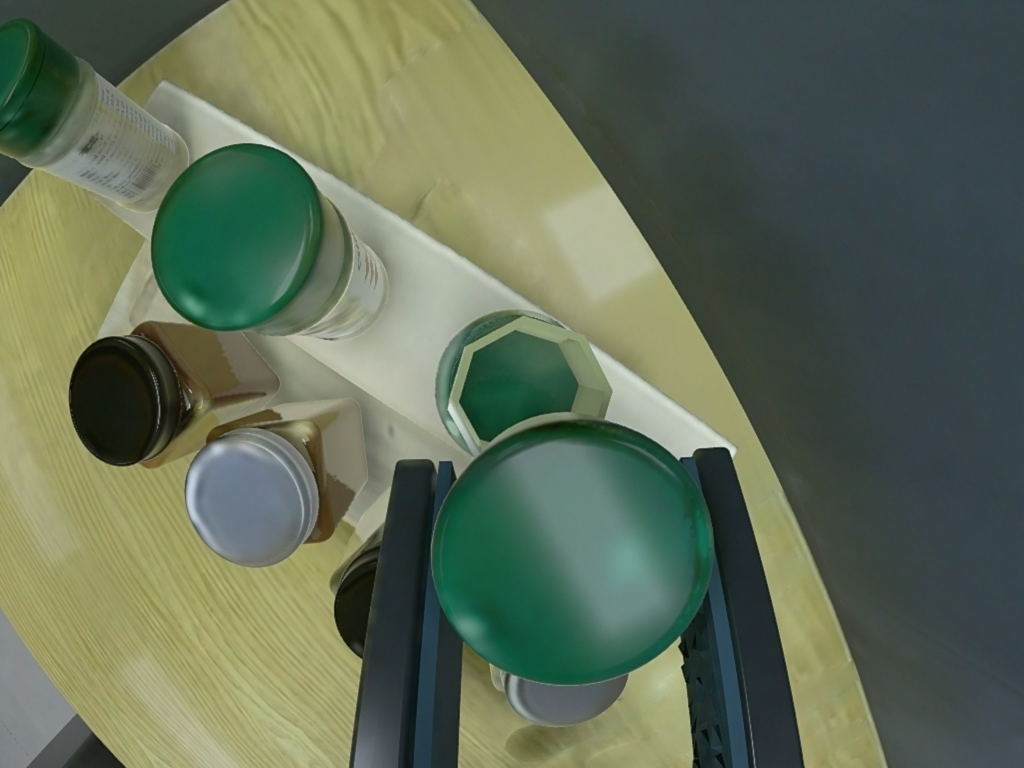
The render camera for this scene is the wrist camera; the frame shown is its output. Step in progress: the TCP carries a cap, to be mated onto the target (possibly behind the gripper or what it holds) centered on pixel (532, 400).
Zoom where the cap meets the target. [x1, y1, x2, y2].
[210, 178, 800, 768]
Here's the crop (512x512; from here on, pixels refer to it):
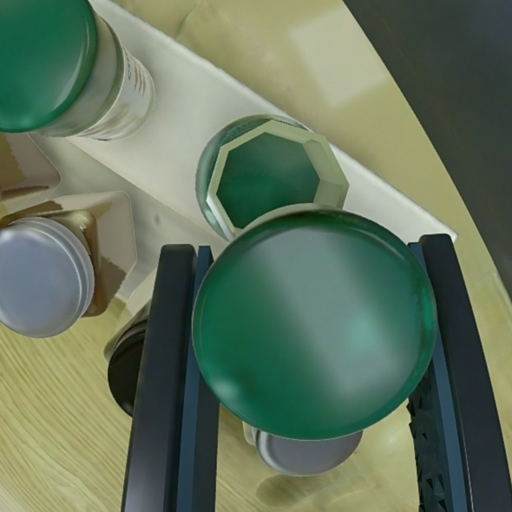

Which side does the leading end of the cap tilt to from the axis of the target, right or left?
Right

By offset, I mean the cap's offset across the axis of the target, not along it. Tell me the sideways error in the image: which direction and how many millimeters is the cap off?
Right, 3.9 mm

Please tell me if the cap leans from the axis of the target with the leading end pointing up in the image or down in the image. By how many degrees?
Down, 3°

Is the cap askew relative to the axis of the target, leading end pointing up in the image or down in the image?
Down

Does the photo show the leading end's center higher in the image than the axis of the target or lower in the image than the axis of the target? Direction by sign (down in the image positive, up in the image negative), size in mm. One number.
+18.2

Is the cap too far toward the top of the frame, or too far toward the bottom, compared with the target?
Too far toward the bottom

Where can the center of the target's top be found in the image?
[279, 193]

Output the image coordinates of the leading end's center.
[307, 295]

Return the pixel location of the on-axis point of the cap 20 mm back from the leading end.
[316, 331]

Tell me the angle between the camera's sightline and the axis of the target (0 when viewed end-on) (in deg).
10°

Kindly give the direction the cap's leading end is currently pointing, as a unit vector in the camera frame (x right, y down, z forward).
[0.04, 0.00, 1.00]

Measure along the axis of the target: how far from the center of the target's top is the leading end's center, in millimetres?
Unclear when looking along the axis: about 1 to 12 mm. A side view would settle it.
